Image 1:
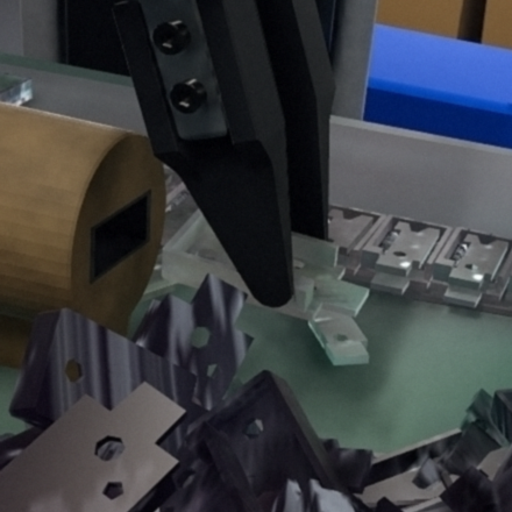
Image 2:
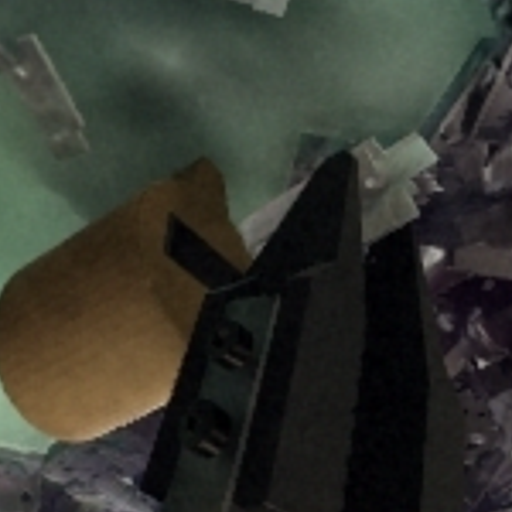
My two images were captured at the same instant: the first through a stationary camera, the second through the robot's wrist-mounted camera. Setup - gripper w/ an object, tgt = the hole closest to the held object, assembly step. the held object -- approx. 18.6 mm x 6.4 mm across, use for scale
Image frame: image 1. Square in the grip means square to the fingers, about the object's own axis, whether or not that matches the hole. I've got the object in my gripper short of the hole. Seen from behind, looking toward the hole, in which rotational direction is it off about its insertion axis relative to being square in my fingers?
Counter-clockwise
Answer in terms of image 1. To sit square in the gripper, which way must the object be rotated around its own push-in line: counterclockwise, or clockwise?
It must be rotated clockwise, by 10 degrees.
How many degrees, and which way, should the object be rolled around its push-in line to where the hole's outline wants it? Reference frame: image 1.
10° clockwise.
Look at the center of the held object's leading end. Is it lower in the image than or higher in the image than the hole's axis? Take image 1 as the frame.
higher
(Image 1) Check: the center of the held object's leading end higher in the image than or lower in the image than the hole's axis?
higher
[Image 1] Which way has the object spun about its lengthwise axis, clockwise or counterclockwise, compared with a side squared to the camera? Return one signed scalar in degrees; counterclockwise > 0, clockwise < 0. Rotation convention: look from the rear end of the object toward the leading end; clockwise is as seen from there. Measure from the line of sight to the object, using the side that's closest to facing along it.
36
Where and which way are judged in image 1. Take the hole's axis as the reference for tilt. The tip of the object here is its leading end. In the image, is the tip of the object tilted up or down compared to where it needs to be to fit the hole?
up
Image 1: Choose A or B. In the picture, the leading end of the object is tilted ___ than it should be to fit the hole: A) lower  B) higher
B
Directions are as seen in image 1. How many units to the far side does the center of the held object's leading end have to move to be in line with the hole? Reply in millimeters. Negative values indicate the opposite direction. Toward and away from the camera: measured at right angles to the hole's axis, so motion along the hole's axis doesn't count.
3.9
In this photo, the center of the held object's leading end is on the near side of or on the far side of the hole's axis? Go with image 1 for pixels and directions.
near side
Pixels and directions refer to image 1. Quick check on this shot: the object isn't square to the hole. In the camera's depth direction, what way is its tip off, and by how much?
Toward the camera, 2°
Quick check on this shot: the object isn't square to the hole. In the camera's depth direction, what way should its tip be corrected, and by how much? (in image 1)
Away from the camera, 2°
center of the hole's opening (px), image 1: [121, 235]
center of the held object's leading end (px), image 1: [180, 240]
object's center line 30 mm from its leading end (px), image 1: [325, 282]
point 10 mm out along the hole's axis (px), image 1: [169, 245]
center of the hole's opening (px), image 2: [208, 265]
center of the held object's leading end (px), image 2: [269, 255]
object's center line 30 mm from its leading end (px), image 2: [396, 177]
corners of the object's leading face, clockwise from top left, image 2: [238, 223], [291, 261], [298, 286], [243, 249]
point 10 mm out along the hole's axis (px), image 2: [245, 244]
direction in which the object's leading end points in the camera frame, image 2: [-0.79, 0.56, 0.27]
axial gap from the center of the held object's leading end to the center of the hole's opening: 13.6 mm
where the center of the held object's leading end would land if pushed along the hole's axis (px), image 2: [216, 284]
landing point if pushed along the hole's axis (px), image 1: [115, 225]
